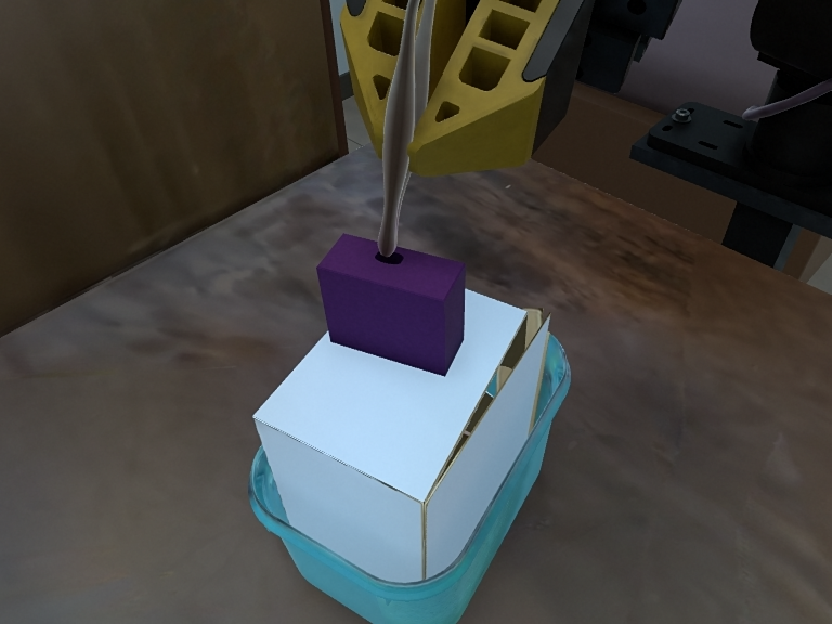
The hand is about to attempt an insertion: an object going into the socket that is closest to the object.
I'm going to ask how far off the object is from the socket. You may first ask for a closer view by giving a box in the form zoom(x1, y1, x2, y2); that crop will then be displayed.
zoom(310, 170, 440, 300)
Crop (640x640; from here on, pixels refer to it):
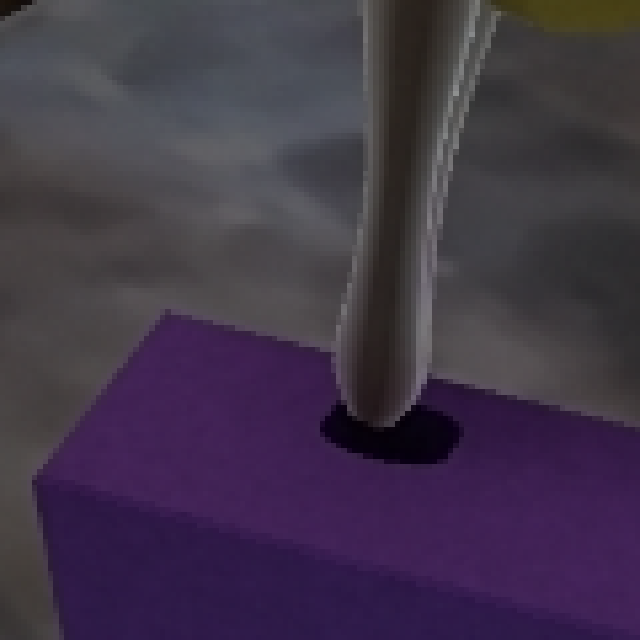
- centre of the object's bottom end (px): [373, 413]
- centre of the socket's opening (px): [391, 430]
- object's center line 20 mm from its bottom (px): [406, 182]
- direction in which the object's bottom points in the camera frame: [-0.14, 0.65, 0.75]
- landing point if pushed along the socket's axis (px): [376, 444]
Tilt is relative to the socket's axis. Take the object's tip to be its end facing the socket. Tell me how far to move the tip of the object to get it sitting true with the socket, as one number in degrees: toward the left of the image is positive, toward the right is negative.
-9.7°
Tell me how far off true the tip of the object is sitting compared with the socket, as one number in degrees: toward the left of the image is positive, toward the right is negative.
9.7°
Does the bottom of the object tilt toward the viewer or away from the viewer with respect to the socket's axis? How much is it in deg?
away, 4.7 degrees
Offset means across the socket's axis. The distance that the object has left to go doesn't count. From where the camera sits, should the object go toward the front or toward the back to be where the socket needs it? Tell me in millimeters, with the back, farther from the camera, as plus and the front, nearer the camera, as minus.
+1.4 mm
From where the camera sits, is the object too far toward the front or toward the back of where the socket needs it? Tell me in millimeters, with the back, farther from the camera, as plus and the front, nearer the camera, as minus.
-1.4 mm
